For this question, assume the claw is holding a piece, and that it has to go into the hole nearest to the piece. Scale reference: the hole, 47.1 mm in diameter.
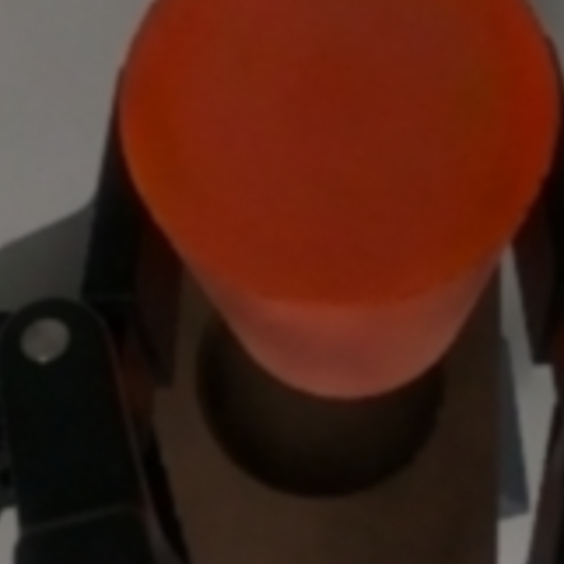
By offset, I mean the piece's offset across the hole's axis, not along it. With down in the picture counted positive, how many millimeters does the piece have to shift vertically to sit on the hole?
17.7 mm
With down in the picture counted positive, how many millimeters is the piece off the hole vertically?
-17.7 mm
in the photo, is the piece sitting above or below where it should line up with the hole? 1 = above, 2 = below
1
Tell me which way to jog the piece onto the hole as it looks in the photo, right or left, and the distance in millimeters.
Left, 5.0 millimeters
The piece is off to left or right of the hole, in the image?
Right
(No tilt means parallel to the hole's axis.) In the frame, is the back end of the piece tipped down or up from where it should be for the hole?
up
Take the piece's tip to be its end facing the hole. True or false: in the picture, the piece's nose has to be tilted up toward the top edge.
True
